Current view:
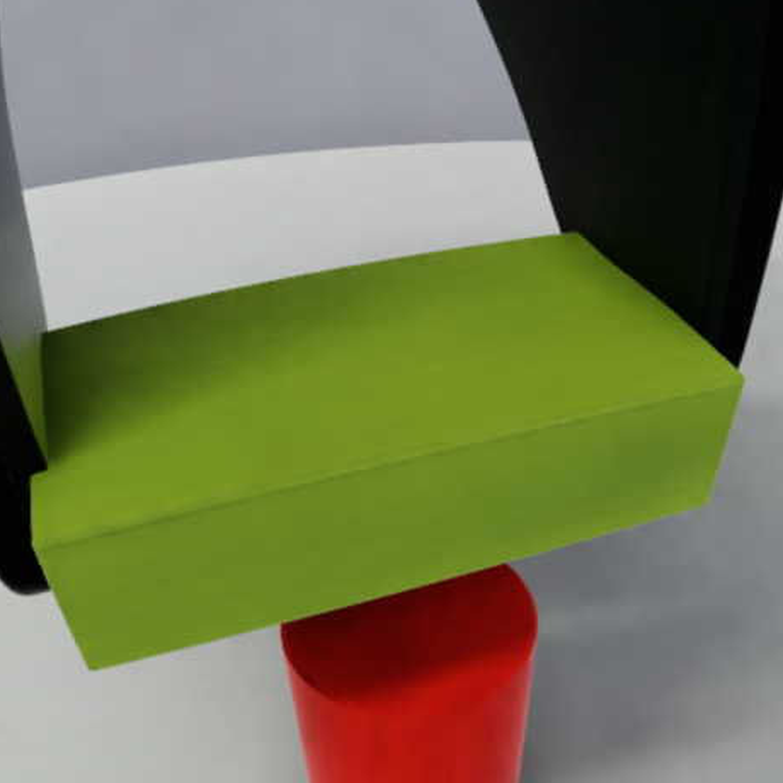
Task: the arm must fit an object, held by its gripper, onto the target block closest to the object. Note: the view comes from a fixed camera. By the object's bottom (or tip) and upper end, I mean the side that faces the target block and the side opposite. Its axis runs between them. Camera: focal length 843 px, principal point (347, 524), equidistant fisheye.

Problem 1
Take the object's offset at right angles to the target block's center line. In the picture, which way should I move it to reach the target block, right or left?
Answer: right
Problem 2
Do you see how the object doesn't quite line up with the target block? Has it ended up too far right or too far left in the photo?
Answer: It's ended up too far left.
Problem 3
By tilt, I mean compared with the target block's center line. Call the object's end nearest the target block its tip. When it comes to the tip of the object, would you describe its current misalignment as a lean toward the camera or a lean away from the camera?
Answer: Away
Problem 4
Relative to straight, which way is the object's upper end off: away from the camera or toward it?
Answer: Its upper end is off toward the camera.
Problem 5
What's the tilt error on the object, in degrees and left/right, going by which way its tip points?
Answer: 2° left
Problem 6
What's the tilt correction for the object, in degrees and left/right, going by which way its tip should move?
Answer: 2° right
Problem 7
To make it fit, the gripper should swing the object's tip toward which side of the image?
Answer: Right
